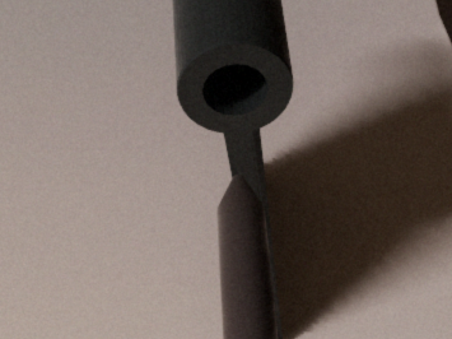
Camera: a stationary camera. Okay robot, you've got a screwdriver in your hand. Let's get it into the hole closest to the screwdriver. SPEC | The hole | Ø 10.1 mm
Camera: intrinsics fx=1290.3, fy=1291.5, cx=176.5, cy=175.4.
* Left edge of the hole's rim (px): (202, 93)
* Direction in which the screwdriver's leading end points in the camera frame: [-0.01, -0.57, 0.82]
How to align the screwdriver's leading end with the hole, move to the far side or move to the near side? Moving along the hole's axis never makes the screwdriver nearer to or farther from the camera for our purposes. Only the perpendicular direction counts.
Far side
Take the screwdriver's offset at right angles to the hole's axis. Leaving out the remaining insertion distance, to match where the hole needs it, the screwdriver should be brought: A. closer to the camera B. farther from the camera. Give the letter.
B
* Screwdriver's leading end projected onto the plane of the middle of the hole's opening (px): (227, 70)
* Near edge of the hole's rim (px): (232, 64)
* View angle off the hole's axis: 39 degrees
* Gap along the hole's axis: 2.45 cm
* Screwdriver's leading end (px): (238, 178)
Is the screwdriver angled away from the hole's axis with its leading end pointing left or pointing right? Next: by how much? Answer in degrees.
0 degrees
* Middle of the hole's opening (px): (235, 90)
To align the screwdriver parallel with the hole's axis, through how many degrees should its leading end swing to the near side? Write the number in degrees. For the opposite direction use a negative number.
+8
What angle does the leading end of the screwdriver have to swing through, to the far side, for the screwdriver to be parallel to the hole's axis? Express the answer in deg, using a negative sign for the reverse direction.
-8
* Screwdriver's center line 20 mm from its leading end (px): (245, 268)
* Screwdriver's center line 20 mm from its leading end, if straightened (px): (248, 285)
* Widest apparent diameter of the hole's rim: 65 px
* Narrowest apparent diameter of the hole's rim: 51 px
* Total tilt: 8 degrees
